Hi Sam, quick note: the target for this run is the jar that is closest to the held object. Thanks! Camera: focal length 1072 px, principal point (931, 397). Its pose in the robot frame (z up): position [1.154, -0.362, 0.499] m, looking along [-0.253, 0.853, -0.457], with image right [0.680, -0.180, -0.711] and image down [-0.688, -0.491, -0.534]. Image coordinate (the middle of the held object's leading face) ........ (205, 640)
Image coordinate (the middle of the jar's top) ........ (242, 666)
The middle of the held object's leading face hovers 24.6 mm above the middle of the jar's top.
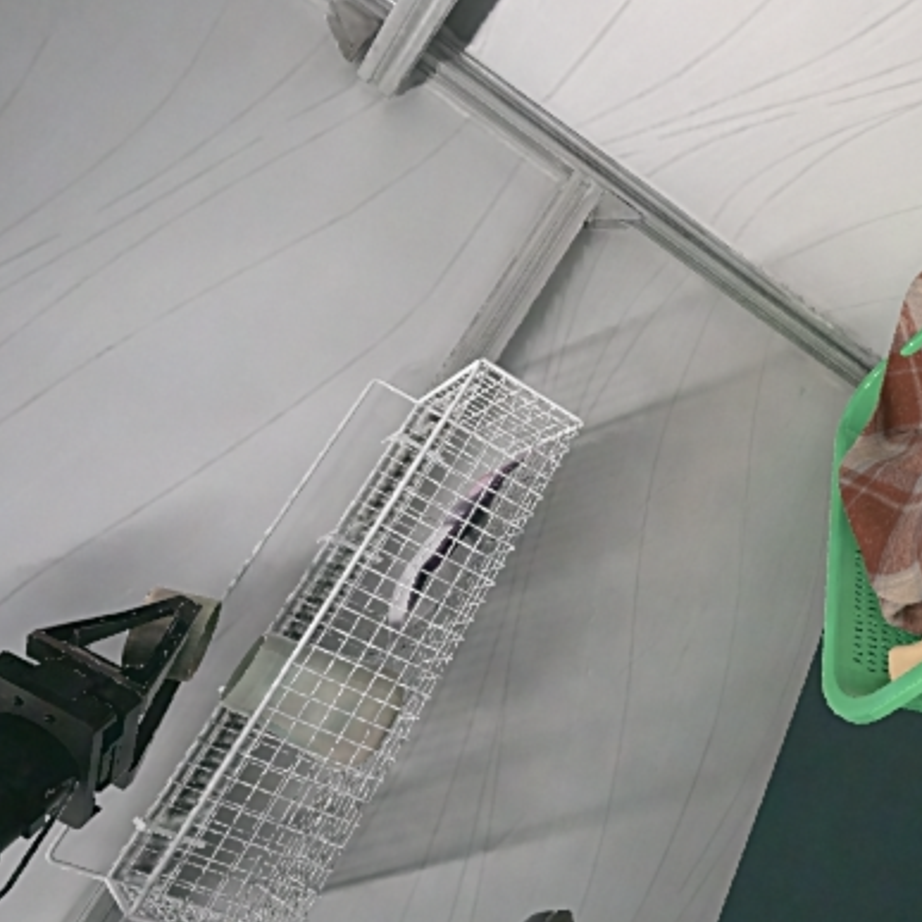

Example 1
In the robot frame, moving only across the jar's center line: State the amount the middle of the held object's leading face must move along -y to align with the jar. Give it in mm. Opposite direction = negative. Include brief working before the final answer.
Move toward the bottom of the picture ≈ 5.4 mm, along [-0.70, -0.71, 0.00]
Move to the far side ≈ -11.1 mm, along [-0.71, 0.70, 0.00]
y: 5.4 × -0.71 + -11.1 × 0.7 = -11.6 mm
So: 11.6
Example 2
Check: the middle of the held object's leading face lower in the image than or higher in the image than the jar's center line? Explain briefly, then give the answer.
Leading end at (205, 640), jar at (242, 666)
Gap along the axis ≈ 24.6 mm
Pushed straight on, it lands at (246, 657)
Its miss has a component of 10.1 px toward the top of the picture
Scale that way ≈ 1.85 px/mm
Offset = 10.1 / 1.85 = 5.5 mm
So: Higher
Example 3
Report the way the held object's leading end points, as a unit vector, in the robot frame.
[0.29, 0.02, -0.96]
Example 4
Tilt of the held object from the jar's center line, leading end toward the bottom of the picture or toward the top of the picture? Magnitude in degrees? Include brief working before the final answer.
Leading end at (205, 640)
30 mm back along its center line: (148, 629)
If it were straight, that would be at (153, 618)
The difference has a component of 12.4 px toward the bottom of the picture
At about 1.92 px/mm, that's 12.4 / 1.92 = 6.5 mm
Its rear end leans asin(6.5 / 30) = 13° that way, so its leading end points toward the top of the picture
So: Up, 13 deg
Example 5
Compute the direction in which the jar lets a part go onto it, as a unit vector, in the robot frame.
[0.00, 0.00, -1.00]
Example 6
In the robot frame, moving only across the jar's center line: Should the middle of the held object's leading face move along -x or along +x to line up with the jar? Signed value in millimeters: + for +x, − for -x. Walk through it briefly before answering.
Move toward the bottom of the picture ≈ 5.4 mm, along [-0.70, -0.71, 0.00]
Move to the far side ≈ -11.1 mm, along [-0.71, 0.70, 0.00]
x: 5.4 × -0.7 + -11.1 × -0.71 = 4.1 mm
So: 4.1
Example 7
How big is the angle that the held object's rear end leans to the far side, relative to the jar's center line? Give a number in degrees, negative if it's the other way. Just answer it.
11
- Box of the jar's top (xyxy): [217, 631, 266, 703]
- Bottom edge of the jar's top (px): (218, 703)
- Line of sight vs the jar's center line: 84 deg
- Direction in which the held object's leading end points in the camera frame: [0.87, 0.30, 0.38]
